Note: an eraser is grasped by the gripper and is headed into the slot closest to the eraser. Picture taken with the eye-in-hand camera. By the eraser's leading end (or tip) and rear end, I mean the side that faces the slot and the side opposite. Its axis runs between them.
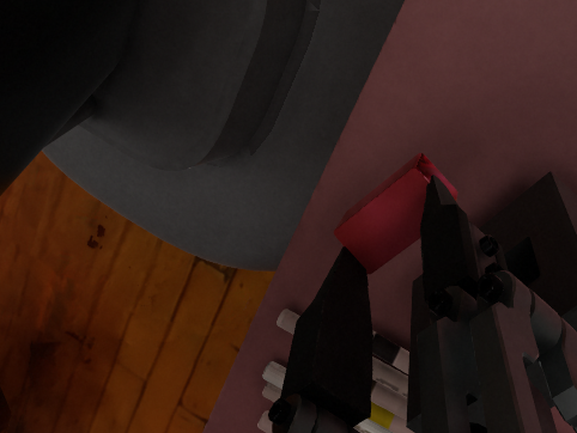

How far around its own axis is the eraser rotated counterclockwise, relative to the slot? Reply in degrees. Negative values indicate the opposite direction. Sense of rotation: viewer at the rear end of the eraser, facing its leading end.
0

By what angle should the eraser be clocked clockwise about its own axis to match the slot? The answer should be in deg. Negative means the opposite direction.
0

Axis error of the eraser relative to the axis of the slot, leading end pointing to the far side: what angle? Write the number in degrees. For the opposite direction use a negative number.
-9

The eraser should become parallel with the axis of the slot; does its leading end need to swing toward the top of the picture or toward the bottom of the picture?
up

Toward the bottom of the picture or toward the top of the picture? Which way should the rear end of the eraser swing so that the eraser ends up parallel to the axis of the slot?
down

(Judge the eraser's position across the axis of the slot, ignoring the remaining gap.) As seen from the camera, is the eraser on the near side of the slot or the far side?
far
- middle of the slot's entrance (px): [487, 290]
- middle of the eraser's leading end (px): [414, 234]
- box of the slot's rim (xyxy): [442, 235, 540, 346]
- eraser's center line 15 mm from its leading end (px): [386, 203]
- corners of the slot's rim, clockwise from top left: [442, 301], [529, 235], [540, 275], [443, 346]
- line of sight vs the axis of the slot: 57 deg
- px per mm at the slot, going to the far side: 1.6

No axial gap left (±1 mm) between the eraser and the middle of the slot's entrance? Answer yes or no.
no
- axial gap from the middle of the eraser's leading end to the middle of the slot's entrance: 34.2 mm
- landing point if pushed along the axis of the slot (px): [482, 288]
